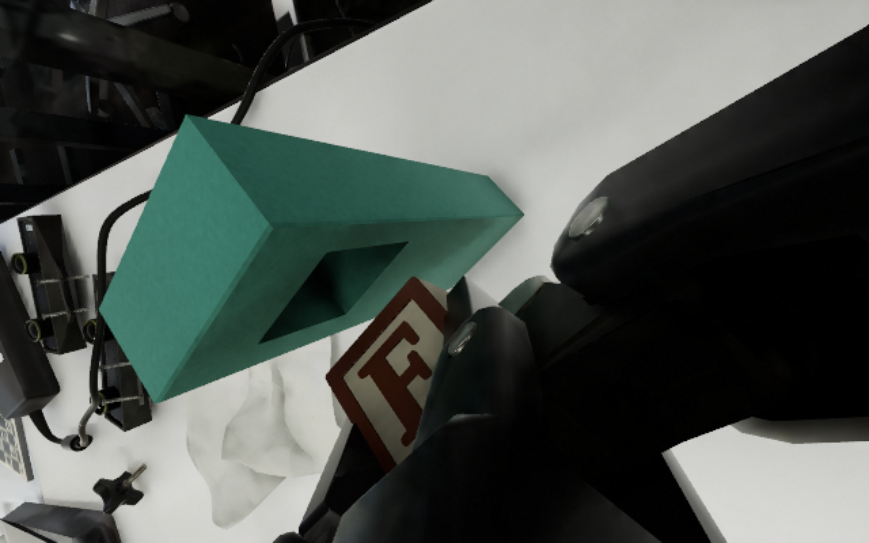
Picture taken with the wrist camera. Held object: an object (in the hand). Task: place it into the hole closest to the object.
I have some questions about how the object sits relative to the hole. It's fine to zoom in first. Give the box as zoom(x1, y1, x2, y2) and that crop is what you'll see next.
zoom(150, 90, 540, 480)
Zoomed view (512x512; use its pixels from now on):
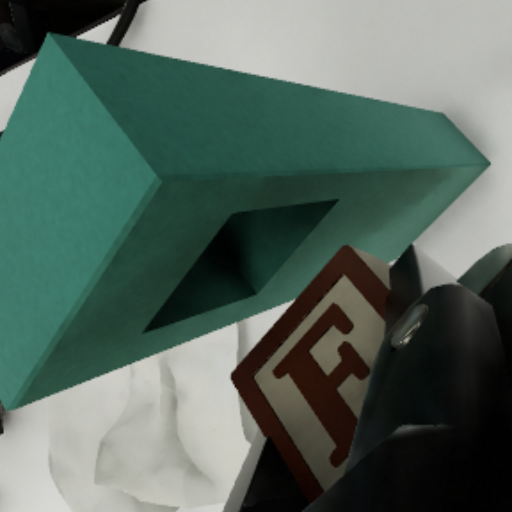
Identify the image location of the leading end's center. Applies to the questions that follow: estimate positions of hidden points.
(334, 322)
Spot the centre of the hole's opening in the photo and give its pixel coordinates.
(247, 262)
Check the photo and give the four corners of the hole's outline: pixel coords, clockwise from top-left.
(232, 213), (340, 198), (257, 294), (140, 334)
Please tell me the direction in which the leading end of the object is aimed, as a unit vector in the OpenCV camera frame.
[-0.59, -0.62, 0.52]
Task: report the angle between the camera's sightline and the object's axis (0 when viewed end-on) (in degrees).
63°
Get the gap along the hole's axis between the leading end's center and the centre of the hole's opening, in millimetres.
18.7 mm
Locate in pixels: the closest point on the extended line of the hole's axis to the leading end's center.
(308, 341)
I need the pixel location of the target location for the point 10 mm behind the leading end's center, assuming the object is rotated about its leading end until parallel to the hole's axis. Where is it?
(369, 366)
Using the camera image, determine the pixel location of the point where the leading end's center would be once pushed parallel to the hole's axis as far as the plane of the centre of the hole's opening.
(273, 245)
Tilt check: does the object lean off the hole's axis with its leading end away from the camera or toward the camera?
Away
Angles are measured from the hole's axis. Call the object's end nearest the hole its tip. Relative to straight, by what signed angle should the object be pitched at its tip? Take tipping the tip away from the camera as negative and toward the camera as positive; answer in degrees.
+19°
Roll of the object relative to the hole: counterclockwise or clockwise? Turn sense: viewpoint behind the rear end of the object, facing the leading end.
Clockwise
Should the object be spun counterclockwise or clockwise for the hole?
Counterclockwise
